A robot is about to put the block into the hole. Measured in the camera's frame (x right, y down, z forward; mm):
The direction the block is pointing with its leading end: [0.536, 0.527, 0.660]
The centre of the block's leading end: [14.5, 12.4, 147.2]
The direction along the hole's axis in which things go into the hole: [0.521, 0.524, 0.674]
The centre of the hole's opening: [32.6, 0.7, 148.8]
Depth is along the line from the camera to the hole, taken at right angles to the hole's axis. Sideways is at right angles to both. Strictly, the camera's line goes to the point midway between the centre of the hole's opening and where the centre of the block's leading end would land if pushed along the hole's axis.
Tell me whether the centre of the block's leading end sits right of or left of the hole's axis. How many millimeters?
Left, 21.2 mm
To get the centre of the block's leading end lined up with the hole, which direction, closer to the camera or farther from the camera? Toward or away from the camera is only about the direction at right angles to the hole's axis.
Farther
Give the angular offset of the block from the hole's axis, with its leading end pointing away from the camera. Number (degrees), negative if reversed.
-1.0
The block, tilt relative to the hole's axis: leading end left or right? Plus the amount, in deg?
Right, 0.6°
